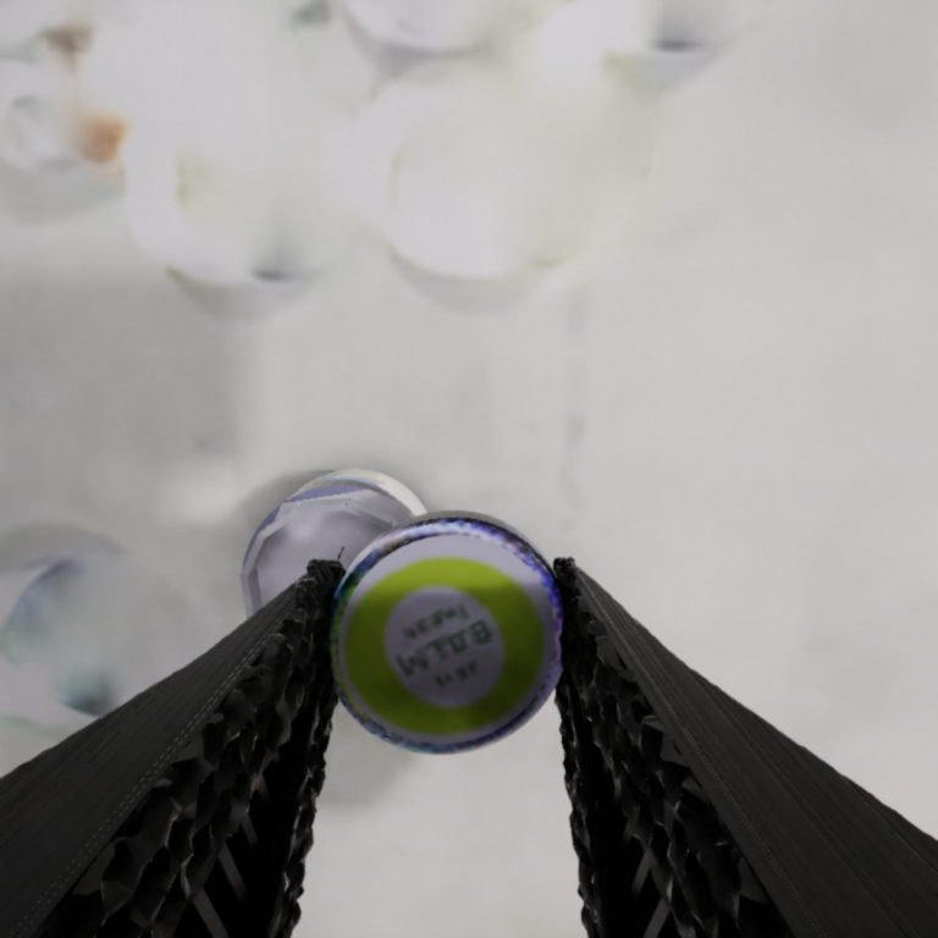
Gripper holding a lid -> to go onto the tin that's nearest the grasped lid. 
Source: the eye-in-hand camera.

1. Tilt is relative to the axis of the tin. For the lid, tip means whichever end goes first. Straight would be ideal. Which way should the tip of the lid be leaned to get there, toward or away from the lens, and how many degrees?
Toward the lens, 4°
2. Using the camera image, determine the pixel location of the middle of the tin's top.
[332, 591]
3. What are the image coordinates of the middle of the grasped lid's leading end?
[447, 625]
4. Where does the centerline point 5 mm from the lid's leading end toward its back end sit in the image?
[446, 637]
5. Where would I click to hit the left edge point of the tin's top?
[241, 569]
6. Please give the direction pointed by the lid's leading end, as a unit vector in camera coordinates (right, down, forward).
[-0.02, -0.12, 0.99]
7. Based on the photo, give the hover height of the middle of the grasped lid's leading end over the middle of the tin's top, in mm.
11 mm
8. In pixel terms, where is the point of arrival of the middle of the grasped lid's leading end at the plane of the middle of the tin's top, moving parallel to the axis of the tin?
[447, 597]
